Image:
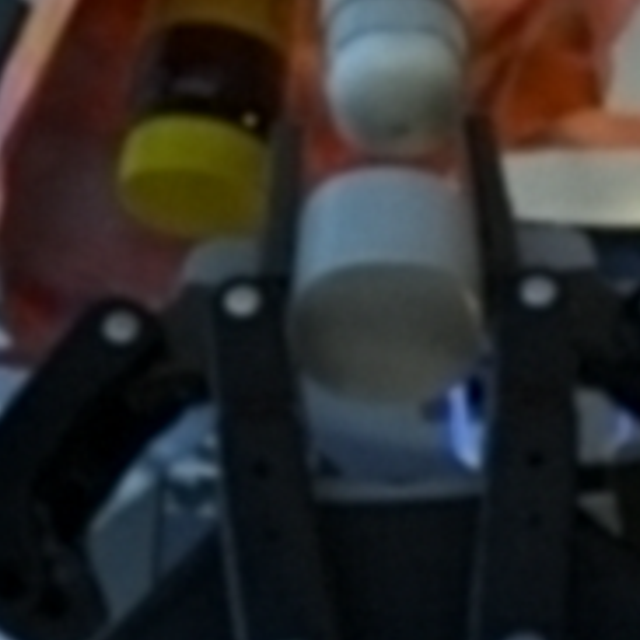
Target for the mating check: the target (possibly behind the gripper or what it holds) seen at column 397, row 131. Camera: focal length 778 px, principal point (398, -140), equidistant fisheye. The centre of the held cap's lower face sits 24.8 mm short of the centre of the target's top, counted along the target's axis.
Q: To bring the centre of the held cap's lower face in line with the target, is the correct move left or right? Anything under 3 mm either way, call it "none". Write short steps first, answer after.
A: Leading end at (388, 253), target at (397, 131)
Gap along the axis ≈ 24.8 mm
Pushed straight on, it lands at (386, 142)
Its miss has a component of 10.7 px left
Scale that way ≈ 5.05 px/mm
Offset = 10.7 / 5.05 = 2.1 mm
So: none
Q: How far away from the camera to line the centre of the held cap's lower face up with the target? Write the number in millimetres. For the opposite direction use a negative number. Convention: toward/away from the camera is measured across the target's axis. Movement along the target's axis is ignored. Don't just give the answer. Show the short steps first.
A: Leading end at (388, 253), target at (397, 131)
Gap along the axis ≈ 24.8 mm
Pushed straight on, it lands at (386, 142)
Its miss has a component of 10.4 px away from the camera
Scale that way ≈ 2.63 px/mm
Offset = 10.4 / 2.63 = 4.0 mm
So: -4.0
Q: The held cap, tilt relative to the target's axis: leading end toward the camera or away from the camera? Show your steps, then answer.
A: If it were straight, the held cap would be seen about 66° from end-on
It's seen about 48° from end-on
Its back end leans 66 - 48 = 18° toward the camera, so its leading end points away from the camera
So: away
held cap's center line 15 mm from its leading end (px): (388, 317)
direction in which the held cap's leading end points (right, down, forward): [-0.01, -0.33, 0.94]
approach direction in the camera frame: [-0.02, -0.61, 0.79]
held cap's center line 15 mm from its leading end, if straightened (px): (389, 329)
